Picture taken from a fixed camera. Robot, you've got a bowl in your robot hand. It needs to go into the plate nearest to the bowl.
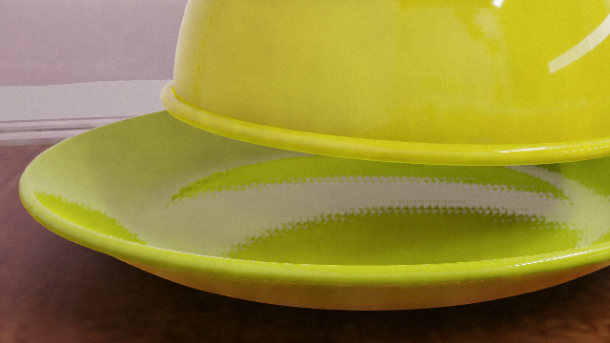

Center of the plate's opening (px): (365,147)
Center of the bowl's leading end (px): (402,107)
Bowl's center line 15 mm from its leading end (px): (407,45)
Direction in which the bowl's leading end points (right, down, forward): [-0.04, 0.97, 0.26]
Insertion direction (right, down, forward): [0.03, 0.97, 0.26]
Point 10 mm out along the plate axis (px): (364,105)
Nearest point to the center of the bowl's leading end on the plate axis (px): (364,115)
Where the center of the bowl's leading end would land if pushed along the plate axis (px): (402,138)

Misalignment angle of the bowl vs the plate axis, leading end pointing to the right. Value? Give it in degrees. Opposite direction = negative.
-4

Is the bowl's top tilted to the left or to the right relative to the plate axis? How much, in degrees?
4 deg right

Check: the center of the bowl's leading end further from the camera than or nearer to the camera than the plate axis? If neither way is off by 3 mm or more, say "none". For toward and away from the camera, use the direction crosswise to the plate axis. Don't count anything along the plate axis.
Further

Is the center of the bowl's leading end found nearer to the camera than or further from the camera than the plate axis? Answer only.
Further

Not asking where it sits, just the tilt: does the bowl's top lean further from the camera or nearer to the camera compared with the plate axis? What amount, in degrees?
1 deg further
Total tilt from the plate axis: 4 deg
